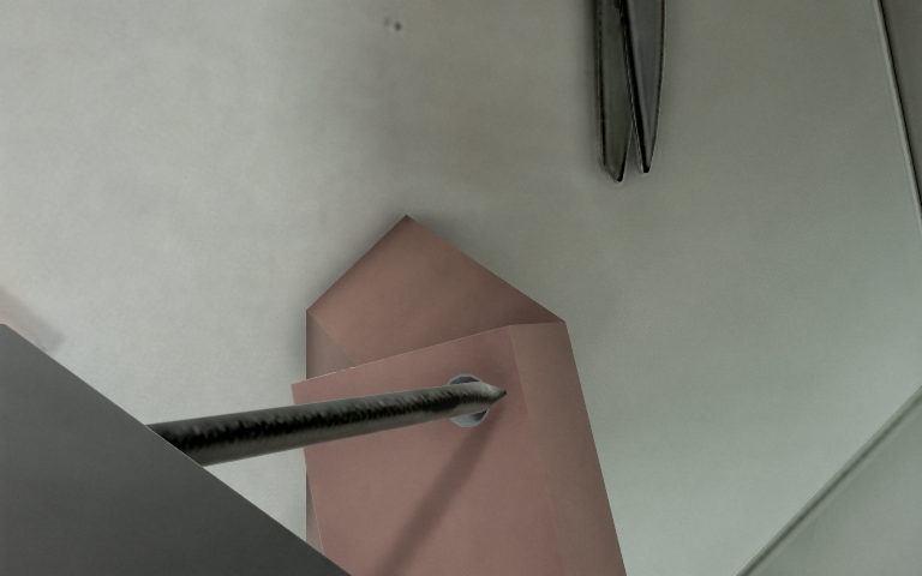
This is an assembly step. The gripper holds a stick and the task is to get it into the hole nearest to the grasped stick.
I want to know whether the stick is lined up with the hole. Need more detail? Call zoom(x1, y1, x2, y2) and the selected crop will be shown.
zoom(420, 270, 640, 490)
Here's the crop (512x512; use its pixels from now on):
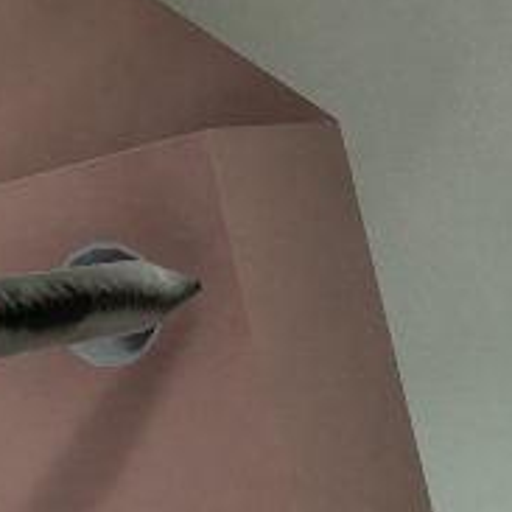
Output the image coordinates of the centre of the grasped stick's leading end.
[195, 286]
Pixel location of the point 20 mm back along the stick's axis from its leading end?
[46, 310]
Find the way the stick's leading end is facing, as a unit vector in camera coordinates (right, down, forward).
[0.48, 0.03, 0.88]
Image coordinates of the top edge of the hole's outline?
[95, 247]
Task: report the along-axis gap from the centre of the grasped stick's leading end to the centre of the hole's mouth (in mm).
2.0 mm
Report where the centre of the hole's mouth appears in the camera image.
[107, 304]
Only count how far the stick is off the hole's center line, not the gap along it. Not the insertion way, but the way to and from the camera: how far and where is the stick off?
8.1 mm too close to the camera
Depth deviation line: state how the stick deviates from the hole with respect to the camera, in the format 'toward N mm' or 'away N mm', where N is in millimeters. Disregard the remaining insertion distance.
toward 8.1 mm
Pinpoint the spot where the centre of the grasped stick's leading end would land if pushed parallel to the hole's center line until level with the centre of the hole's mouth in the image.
[208, 283]
